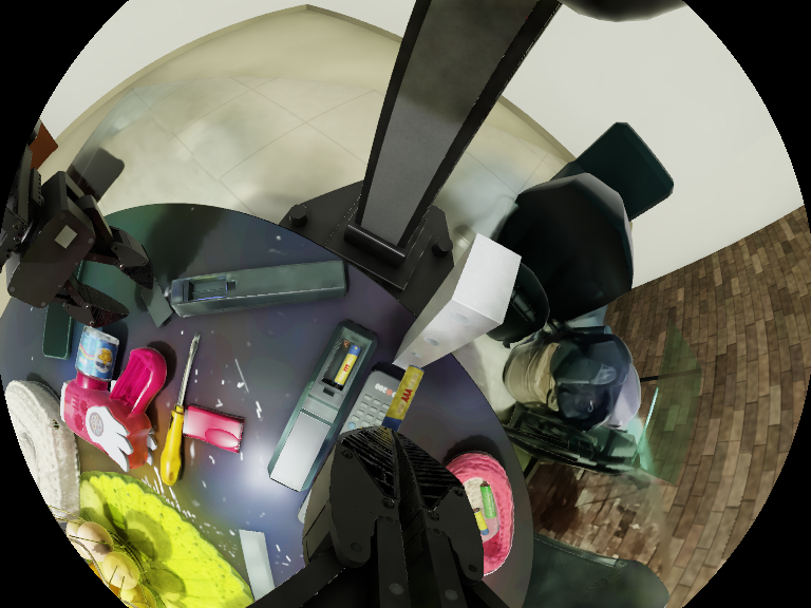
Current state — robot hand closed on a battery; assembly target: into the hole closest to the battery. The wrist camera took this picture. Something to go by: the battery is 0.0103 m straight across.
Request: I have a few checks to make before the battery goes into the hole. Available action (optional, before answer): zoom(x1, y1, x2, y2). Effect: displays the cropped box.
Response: zoom(350, 310, 470, 430)
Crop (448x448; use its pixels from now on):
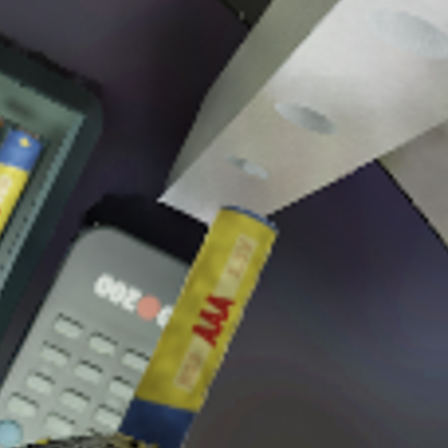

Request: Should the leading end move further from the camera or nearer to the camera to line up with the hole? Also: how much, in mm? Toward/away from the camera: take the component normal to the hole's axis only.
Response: Hard to tell from this view: probably between 4.0 mm nearer and 7.0 mm further. I'd look again from closer, or from another side.

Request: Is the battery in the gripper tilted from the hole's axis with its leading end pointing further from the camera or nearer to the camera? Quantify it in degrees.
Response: further, 2°

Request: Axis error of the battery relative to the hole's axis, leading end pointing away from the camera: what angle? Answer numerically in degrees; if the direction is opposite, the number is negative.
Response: 2

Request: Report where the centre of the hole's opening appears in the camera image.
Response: (306, 118)

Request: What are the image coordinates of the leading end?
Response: (250, 216)

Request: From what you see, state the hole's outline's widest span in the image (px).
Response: 69 px

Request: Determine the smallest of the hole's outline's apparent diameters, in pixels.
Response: 20 px

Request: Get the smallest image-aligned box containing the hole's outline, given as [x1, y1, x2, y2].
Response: [274, 102, 338, 134]

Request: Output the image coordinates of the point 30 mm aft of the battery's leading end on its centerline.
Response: (174, 385)

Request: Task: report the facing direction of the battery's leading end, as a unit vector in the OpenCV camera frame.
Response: [0.41, -0.83, 0.39]

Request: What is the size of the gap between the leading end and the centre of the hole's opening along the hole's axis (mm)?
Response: 19.1 mm

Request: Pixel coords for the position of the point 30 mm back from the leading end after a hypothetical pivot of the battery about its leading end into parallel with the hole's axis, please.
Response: (173, 385)

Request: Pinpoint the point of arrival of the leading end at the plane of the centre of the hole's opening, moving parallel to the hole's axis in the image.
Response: (295, 113)

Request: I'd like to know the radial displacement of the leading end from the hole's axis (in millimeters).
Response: 2.2 mm

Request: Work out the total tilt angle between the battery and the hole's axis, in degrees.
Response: 2°
